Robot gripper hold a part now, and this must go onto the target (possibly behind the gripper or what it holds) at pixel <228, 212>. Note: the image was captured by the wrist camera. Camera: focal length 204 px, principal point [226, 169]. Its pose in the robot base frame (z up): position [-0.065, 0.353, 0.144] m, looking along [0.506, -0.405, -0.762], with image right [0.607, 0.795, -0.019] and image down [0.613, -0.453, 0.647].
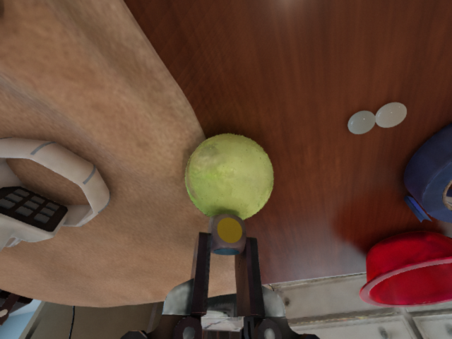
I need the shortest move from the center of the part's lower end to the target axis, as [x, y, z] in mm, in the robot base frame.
[-1.1, 3.1, 0.0]

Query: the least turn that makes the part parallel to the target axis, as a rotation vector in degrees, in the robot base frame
[-9, -12, 0]

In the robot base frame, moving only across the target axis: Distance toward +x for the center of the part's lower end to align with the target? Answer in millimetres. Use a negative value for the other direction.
-1.1

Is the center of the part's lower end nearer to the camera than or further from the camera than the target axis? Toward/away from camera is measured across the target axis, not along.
further

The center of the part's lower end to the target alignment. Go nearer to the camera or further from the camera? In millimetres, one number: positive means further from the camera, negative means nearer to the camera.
-2.7

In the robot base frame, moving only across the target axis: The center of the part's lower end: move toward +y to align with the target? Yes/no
yes

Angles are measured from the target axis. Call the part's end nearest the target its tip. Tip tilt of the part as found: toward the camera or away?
As found, the tip is tilted 14.8° toward the camera.

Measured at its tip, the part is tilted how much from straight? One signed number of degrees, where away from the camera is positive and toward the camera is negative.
-14.8°
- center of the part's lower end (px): [225, 219]
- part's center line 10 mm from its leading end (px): [225, 235]
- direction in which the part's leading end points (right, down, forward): [0.02, -0.82, 0.57]
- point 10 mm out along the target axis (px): [228, 226]
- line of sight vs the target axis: 52.2 degrees
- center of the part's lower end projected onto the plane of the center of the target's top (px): [225, 215]
